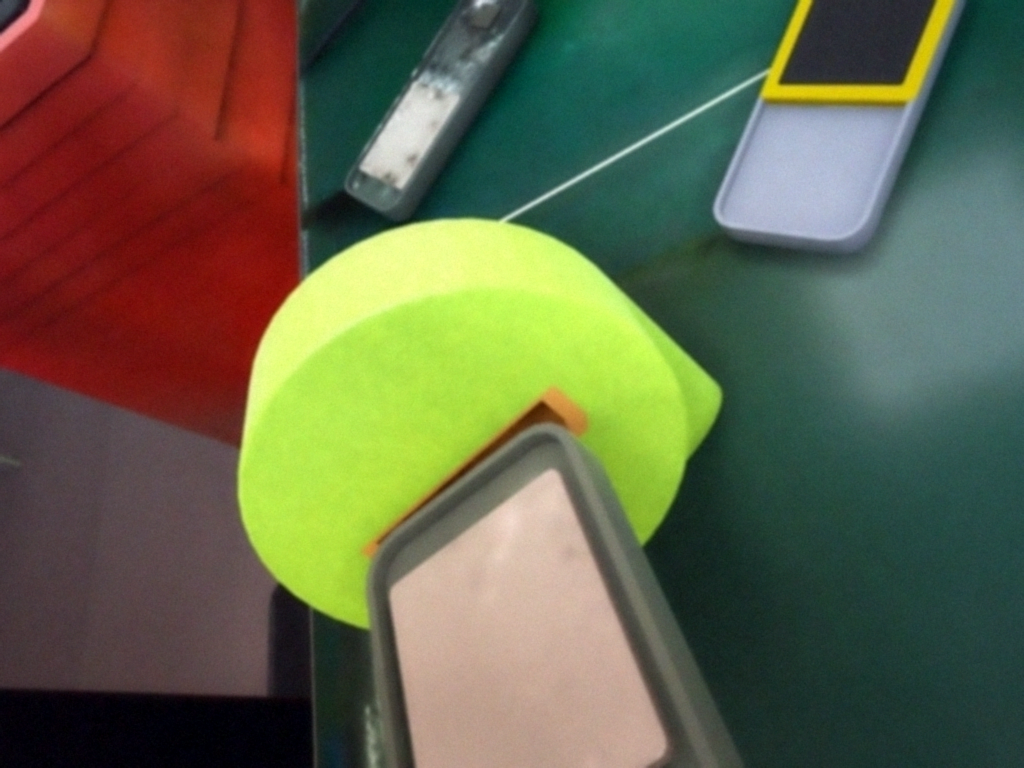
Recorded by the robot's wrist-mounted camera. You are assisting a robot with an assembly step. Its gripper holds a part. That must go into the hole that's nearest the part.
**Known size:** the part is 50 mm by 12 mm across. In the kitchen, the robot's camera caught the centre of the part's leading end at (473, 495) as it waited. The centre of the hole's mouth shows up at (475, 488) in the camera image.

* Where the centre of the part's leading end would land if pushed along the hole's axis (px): (459, 436)
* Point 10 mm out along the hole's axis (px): (483, 519)
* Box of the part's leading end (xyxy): [376, 418, 573, 563]

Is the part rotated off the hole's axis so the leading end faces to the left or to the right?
Left

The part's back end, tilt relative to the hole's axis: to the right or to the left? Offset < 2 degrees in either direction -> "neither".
neither
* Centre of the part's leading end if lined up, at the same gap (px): (490, 548)
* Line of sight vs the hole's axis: 42 degrees

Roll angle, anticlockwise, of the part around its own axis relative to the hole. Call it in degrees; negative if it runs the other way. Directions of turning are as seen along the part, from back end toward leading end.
-2
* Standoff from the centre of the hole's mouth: 19 mm
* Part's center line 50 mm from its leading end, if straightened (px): (532, 732)

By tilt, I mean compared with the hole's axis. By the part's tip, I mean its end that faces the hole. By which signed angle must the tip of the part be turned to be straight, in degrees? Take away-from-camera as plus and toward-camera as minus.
+7°

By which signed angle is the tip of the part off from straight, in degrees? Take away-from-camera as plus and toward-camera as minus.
-7°
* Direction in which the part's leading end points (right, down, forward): [-0.24, -0.63, 0.74]

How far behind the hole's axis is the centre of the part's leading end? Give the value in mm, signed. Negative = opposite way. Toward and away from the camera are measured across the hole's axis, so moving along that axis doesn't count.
-15

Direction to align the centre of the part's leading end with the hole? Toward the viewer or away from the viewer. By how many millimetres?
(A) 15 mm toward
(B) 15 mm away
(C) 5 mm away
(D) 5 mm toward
B
